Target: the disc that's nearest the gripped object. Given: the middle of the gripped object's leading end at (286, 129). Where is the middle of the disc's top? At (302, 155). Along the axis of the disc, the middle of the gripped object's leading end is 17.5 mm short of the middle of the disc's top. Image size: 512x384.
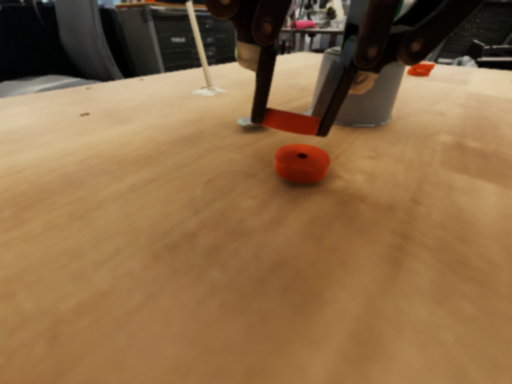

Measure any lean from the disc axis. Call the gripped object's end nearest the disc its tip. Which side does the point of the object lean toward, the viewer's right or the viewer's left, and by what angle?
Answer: The viewer's left, 7°

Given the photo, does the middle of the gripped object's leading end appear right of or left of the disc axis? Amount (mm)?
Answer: 11.7 mm left

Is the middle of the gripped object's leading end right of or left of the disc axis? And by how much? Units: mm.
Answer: 11.7 mm left

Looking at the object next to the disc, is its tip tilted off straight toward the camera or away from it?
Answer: Its tip is tilted off toward the camera.

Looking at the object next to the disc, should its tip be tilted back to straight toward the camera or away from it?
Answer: Its tip should be tilted back away from the camera.

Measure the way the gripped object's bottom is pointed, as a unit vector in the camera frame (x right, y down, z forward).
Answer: [-0.18, 0.91, 0.37]

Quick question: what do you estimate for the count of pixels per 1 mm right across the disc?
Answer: 1.5

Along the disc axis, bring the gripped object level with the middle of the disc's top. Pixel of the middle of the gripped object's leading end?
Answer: (284, 154)

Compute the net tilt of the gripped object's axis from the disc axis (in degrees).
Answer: 20
